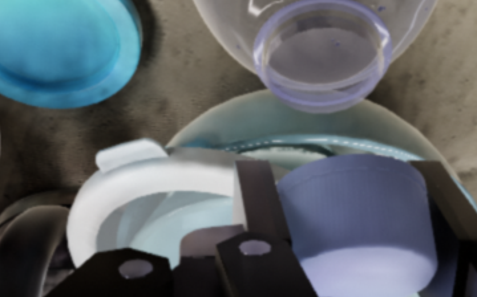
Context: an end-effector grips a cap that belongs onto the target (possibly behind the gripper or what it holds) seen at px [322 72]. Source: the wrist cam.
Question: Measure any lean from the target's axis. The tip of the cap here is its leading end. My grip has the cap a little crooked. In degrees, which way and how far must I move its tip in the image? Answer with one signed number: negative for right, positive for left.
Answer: -2°
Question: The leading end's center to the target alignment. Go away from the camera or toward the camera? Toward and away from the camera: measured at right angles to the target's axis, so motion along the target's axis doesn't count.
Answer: Toward
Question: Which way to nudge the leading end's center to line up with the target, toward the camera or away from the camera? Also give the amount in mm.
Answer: 5.9 mm toward
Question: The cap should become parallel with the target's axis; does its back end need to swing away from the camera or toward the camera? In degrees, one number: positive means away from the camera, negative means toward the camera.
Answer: -11
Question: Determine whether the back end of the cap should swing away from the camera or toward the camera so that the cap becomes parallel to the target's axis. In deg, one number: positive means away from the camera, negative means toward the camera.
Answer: -11
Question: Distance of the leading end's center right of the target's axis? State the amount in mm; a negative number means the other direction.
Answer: 3.0
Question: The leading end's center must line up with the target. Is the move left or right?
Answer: Left
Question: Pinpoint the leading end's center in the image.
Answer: x=347, y=193
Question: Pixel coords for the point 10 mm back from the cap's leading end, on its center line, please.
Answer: x=352, y=239
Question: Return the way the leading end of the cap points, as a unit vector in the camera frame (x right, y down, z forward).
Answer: [-0.02, -0.85, 0.53]
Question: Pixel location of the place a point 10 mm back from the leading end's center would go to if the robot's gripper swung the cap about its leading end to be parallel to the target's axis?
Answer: x=350, y=234
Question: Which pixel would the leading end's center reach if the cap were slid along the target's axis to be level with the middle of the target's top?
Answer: x=338, y=91
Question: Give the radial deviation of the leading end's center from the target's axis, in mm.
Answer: 6.6
